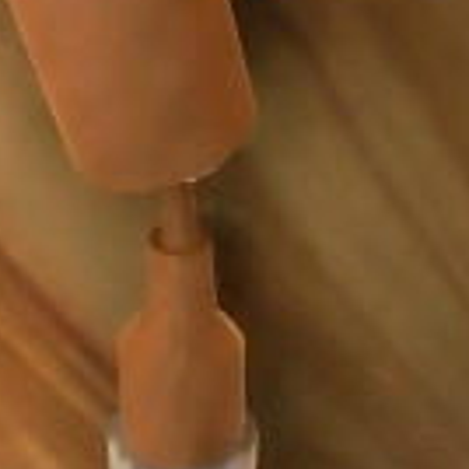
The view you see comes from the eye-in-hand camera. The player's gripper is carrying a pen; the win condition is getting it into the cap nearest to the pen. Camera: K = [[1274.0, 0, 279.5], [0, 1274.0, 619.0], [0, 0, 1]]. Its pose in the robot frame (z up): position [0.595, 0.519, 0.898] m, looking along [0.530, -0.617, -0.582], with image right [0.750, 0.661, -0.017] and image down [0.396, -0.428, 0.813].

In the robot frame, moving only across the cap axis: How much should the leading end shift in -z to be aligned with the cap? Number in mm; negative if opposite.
-2.1
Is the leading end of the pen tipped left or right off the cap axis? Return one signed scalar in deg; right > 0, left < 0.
+15
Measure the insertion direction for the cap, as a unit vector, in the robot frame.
[-0.80, 0.60, 0.00]
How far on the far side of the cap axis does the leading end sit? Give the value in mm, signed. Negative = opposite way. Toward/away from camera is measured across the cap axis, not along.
+2.1
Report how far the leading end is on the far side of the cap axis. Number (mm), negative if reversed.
+2.1
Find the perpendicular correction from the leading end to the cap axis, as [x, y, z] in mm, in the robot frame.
[0.3, 0.4, 2.1]
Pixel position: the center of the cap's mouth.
[164, 136]
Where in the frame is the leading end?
[179, 178]
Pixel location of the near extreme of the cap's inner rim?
[179, 182]
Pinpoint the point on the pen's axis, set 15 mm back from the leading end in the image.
[181, 344]
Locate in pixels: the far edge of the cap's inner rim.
[150, 94]
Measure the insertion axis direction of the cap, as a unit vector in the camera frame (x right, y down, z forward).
[-0.21, -0.57, -0.79]
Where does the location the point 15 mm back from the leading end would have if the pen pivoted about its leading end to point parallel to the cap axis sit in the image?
[230, 338]
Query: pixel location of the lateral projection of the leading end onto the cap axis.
[183, 195]
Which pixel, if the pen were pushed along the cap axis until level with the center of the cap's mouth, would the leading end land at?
[160, 119]
